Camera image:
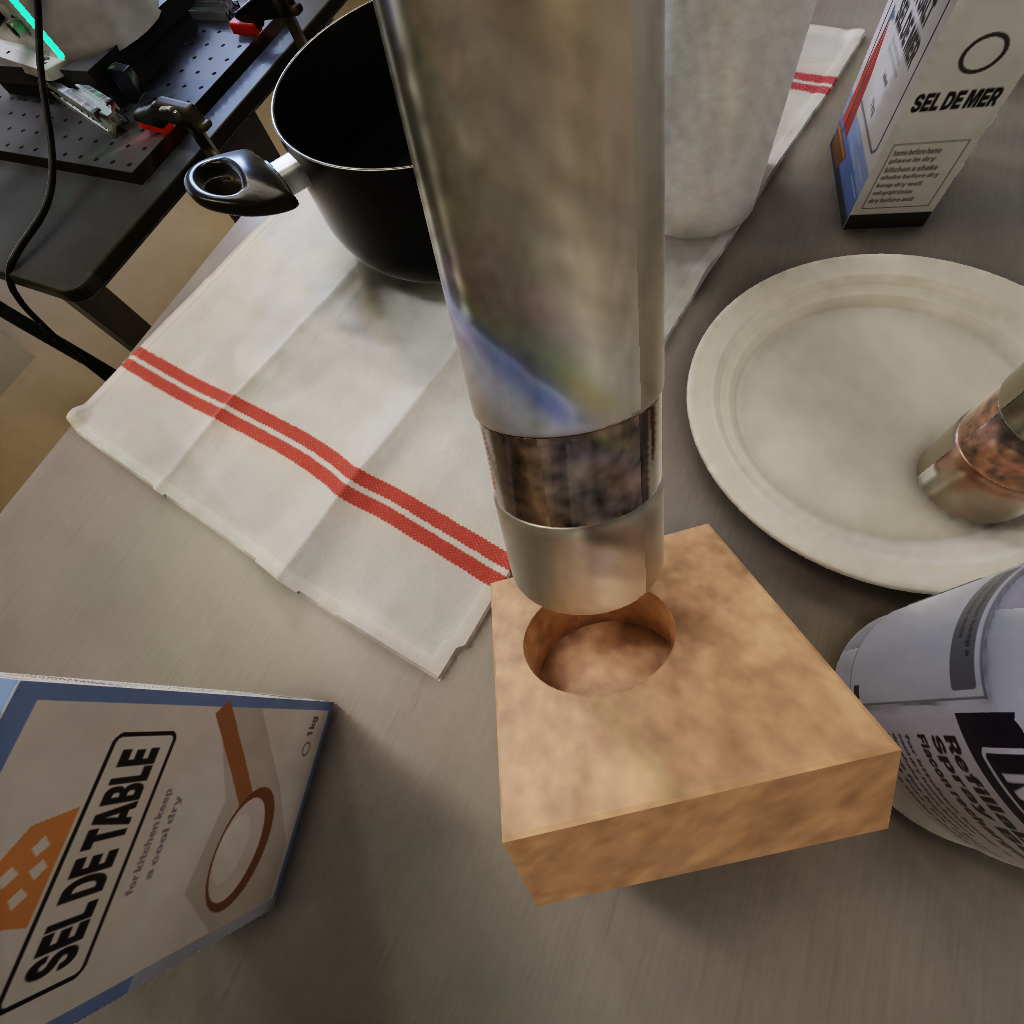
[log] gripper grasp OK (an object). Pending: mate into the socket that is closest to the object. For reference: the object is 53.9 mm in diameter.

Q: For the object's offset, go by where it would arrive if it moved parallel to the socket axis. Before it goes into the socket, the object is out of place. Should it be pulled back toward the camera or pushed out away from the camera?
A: Pulled back

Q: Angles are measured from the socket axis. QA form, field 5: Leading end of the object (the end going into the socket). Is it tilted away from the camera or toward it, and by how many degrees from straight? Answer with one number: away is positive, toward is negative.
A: 6°

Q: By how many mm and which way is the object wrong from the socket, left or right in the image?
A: 2.9 mm right

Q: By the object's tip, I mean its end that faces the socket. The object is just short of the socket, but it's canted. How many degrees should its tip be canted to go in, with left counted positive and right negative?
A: -6°
